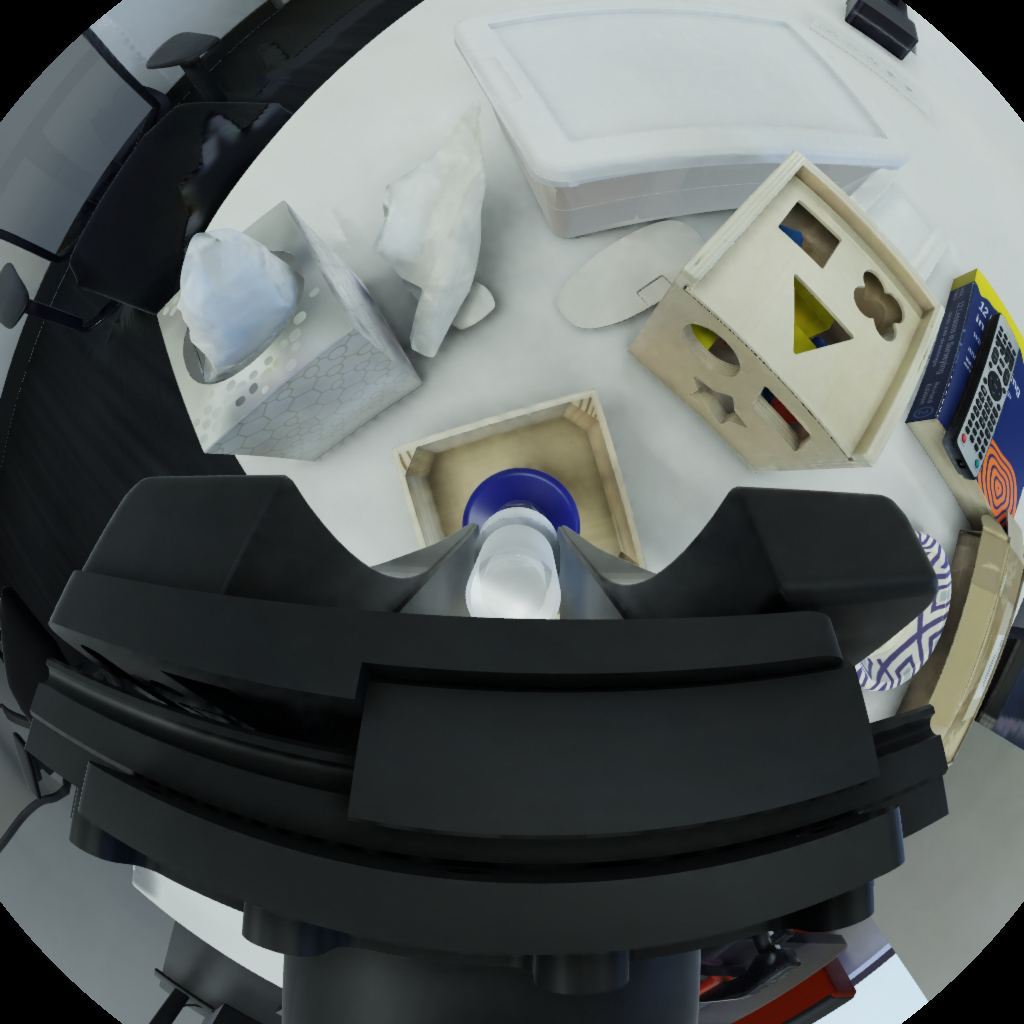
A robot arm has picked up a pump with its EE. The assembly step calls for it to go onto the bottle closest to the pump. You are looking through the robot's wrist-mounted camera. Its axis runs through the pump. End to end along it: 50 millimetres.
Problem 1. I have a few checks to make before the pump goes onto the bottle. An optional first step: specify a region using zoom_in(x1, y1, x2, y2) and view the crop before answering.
zoom_in(430, 460, 590, 620)
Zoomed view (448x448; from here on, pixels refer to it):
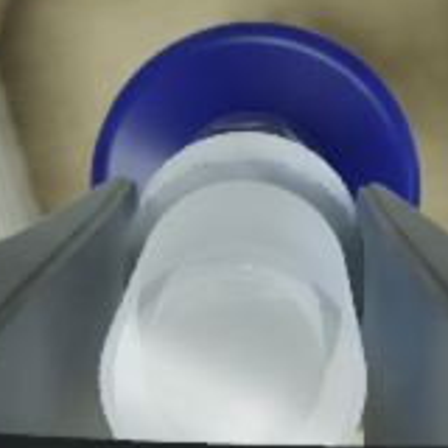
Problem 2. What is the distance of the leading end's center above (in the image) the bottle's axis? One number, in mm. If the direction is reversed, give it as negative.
-2.9
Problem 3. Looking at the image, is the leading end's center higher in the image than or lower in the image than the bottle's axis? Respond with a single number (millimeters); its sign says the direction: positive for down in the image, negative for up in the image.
2.9
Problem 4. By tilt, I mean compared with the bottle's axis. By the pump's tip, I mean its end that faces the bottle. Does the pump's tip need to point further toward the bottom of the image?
Yes
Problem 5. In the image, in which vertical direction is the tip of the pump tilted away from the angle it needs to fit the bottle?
Up
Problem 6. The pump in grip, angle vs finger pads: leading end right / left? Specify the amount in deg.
Right, 1°
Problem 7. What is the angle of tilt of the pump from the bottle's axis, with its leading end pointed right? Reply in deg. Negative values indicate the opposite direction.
-1
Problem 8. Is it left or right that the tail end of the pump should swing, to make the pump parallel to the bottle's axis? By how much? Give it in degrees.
Left, 1°
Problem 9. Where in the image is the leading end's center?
(246, 246)
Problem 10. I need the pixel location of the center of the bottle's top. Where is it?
(248, 203)
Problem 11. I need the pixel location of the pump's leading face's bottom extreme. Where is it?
(246, 357)
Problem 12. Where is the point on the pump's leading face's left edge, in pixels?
(130, 246)
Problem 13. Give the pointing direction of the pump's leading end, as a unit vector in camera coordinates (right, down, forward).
[0.04, -0.15, 0.99]
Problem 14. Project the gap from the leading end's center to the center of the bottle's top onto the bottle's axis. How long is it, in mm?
Unclear from nearly end-on: about 15 to 33 mm. A side view would help.
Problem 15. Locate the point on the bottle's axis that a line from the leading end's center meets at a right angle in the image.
(241, 222)
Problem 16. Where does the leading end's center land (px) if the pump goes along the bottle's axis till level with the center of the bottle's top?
(252, 225)
